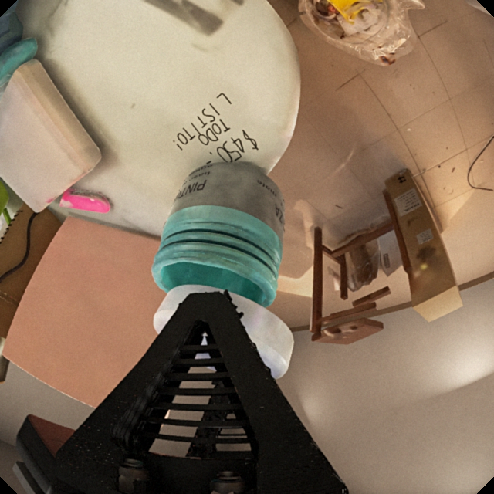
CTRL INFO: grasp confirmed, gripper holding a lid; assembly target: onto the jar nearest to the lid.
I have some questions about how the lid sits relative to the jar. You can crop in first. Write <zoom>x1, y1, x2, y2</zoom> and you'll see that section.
<zoom>90, 150, 370, 430</zoom>
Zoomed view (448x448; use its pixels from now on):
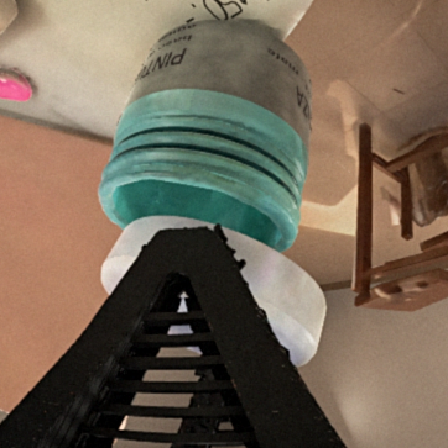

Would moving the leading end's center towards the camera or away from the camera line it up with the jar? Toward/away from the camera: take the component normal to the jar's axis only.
towards

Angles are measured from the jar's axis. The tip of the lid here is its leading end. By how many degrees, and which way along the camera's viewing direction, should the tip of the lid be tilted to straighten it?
10° toward the camera
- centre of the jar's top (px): (194, 228)
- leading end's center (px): (219, 284)
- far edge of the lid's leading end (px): (206, 315)
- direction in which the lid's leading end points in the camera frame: [0.30, -0.66, 0.69]
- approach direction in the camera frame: [0.13, -0.82, 0.56]
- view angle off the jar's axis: 69°
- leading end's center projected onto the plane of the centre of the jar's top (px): (227, 237)
